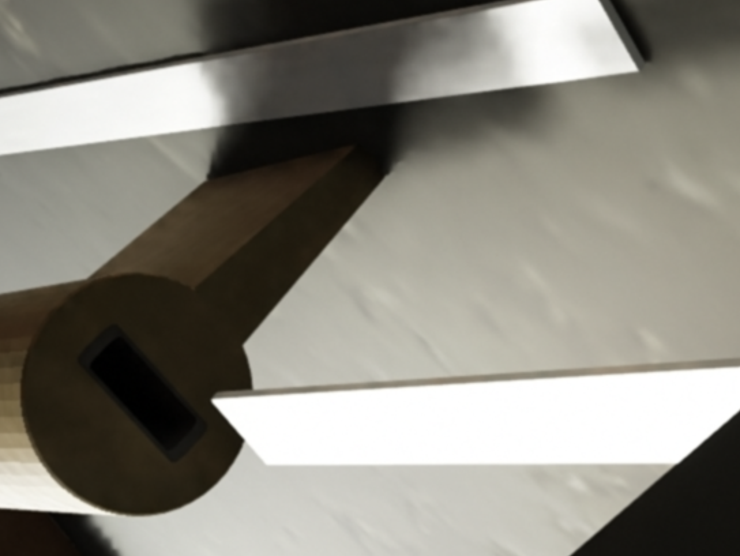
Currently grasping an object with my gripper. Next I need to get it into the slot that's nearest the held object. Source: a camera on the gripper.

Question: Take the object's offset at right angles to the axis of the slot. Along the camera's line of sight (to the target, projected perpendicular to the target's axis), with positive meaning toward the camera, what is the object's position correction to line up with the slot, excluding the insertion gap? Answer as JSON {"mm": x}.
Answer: {"mm": 5.9}
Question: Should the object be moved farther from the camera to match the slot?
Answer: No
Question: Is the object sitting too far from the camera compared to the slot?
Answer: Yes
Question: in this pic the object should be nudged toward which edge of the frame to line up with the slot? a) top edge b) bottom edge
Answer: a
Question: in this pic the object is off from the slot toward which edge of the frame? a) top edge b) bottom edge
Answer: b
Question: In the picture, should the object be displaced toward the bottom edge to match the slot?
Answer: No
